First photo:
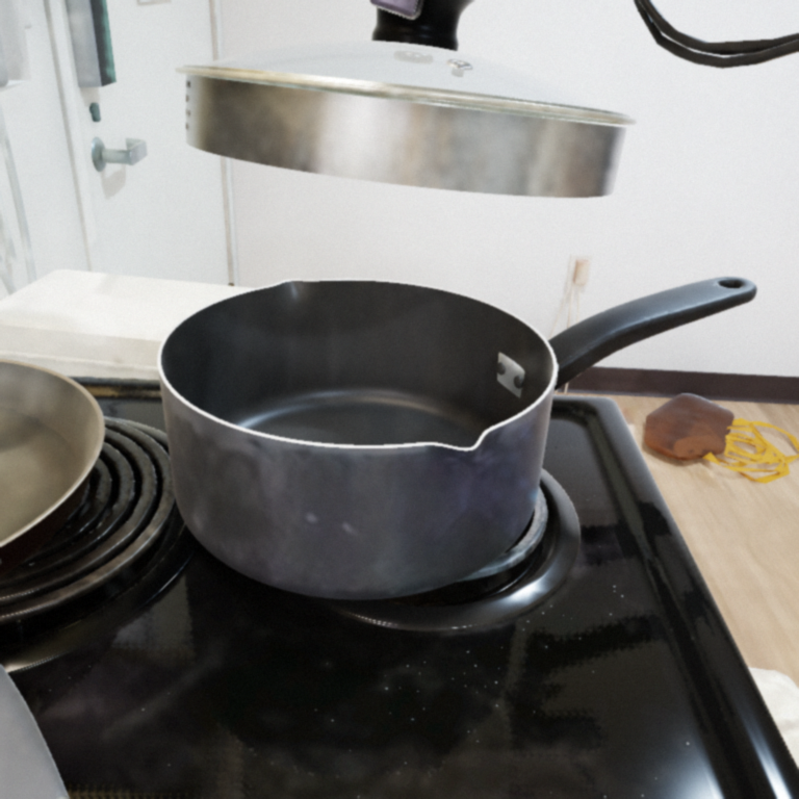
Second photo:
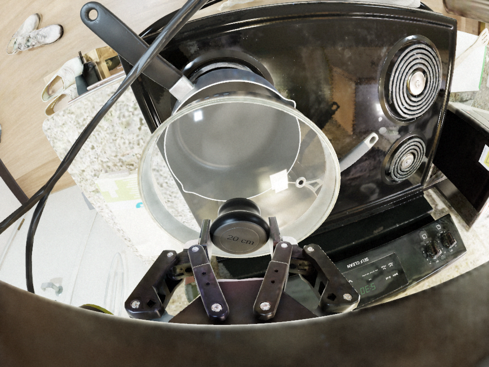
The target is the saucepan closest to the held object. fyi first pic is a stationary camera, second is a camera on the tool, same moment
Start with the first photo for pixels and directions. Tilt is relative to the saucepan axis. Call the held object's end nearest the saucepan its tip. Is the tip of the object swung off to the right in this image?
No.
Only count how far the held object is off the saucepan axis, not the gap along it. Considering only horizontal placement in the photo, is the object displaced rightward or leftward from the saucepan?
It's displaced rightward.
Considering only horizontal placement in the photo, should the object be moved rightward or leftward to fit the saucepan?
It should be moved leftward.
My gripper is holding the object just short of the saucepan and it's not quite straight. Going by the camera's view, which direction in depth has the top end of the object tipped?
Away from the camera
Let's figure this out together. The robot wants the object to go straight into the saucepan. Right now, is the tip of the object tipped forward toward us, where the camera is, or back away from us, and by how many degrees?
Forward toward us, 7 degrees.
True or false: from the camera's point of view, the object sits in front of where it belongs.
False
